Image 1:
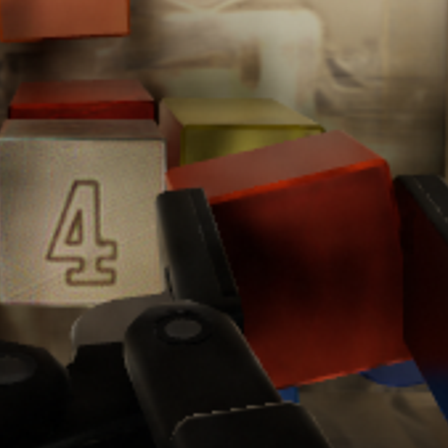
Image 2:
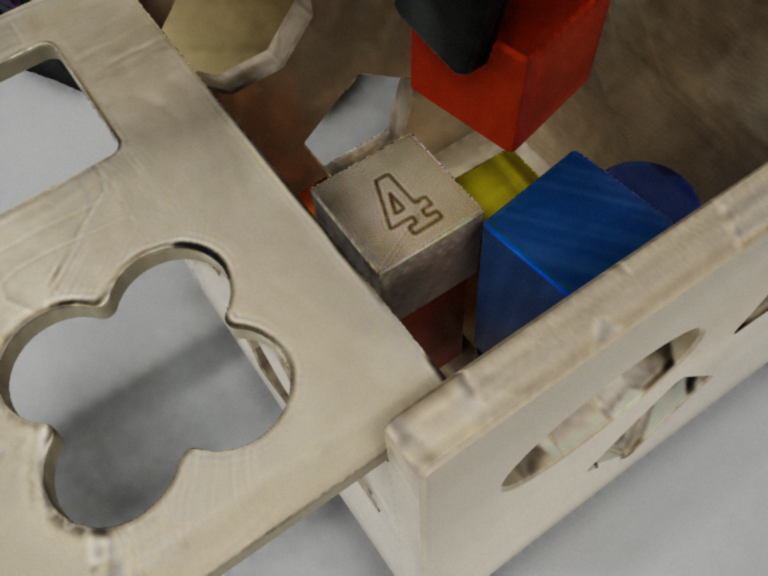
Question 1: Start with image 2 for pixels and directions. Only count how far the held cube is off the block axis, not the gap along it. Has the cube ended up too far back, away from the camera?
No
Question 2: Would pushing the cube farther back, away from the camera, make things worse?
No
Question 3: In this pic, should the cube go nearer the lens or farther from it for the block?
Farther
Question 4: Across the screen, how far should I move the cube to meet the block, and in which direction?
3.6 mm to the right
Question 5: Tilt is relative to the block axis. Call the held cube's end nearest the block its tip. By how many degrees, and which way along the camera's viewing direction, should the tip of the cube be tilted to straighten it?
2° toward the camera
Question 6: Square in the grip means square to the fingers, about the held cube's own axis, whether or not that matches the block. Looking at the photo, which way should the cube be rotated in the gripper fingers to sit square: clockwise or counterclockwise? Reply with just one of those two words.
clockwise
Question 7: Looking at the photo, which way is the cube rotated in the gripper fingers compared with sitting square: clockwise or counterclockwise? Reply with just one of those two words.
counterclockwise
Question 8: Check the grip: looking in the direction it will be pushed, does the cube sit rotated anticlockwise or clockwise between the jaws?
It sits rotated anticlockwise between the jaws.
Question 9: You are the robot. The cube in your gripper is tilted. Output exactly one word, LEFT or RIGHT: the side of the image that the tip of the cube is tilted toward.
LEFT
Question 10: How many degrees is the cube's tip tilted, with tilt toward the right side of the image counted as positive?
-2°
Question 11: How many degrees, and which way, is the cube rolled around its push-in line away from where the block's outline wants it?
14° counterclockwise.
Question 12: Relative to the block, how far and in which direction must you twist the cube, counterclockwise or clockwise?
Twist it 14° clockwise.
